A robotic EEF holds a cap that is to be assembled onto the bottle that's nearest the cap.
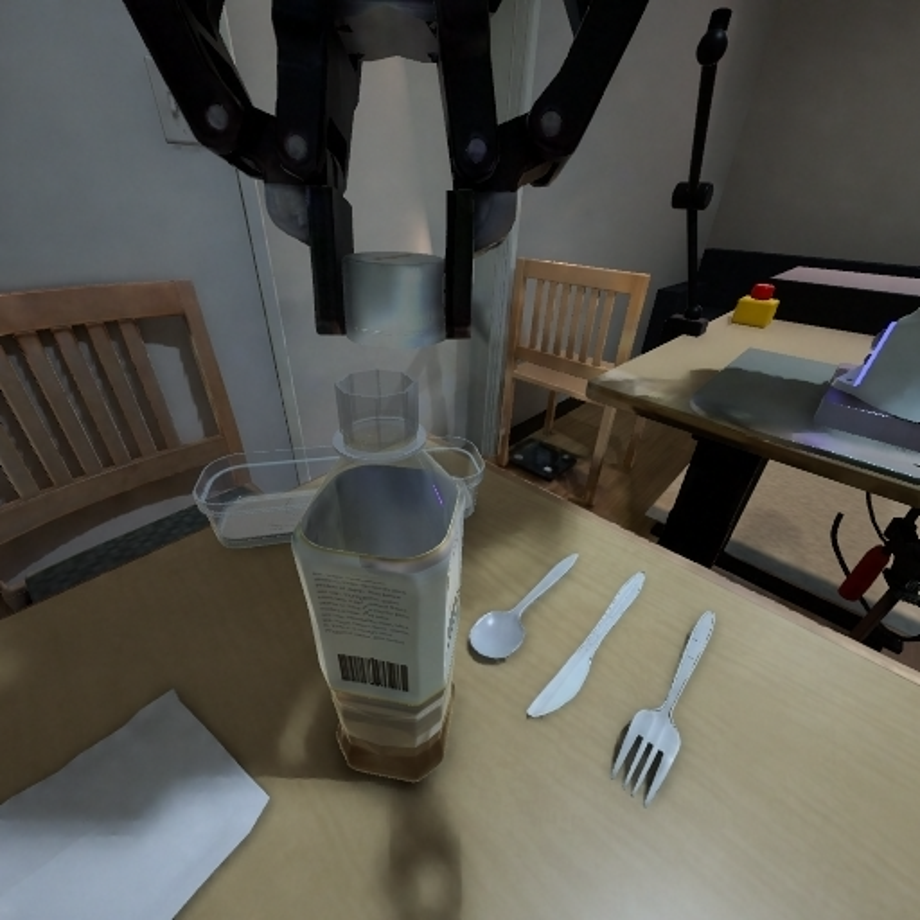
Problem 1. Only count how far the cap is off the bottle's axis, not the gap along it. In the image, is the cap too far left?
No
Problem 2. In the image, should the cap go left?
Yes
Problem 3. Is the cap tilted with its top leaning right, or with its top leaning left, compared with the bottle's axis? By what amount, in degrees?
0 degrees
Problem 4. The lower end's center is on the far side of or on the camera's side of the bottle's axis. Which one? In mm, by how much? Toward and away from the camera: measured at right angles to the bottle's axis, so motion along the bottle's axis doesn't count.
Far side, 2.2 mm
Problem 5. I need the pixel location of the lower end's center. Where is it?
[398, 333]
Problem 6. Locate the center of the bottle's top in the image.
[376, 381]
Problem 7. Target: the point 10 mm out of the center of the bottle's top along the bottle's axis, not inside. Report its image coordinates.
[374, 351]
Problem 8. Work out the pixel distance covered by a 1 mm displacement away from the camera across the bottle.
1.1
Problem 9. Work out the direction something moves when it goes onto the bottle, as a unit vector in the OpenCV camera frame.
[-0.04, 0.85, 0.52]
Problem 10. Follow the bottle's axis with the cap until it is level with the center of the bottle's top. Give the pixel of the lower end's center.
[400, 378]
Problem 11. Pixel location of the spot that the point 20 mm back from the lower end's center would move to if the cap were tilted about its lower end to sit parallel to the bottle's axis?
[396, 263]
